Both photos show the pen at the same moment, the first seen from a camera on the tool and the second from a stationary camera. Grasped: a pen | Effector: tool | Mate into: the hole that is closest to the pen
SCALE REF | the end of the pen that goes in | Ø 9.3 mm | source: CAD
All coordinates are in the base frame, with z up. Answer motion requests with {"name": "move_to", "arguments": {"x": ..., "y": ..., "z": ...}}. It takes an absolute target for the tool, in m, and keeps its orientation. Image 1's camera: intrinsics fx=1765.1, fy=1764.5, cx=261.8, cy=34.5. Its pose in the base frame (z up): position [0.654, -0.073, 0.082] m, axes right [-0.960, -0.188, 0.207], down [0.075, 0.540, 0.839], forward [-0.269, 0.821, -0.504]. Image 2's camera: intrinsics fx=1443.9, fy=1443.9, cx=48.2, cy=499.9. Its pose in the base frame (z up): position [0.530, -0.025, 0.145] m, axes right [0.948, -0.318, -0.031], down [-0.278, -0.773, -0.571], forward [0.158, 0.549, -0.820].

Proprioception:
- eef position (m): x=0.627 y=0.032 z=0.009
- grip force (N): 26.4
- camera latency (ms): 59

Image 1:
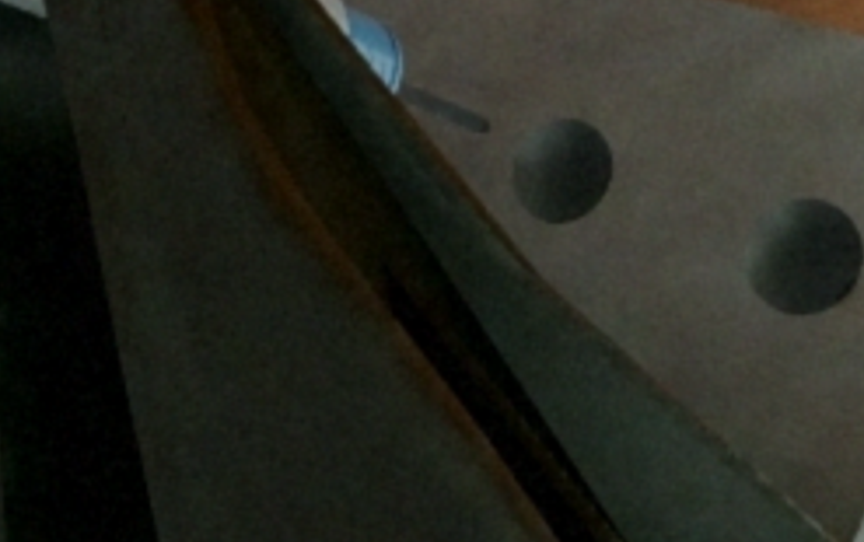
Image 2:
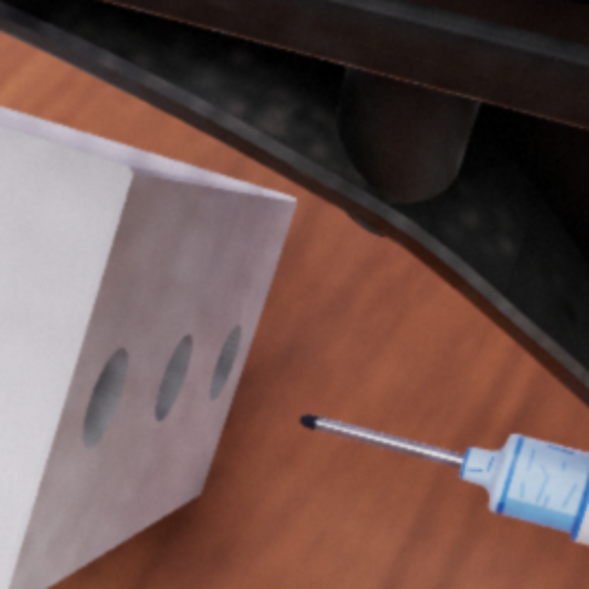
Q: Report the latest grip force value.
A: 26.4 N
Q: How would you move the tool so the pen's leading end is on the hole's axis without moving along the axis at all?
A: {"name": "move_to", "arguments": {"x": 0.627, "y": 0.032, "z": 0.009}}
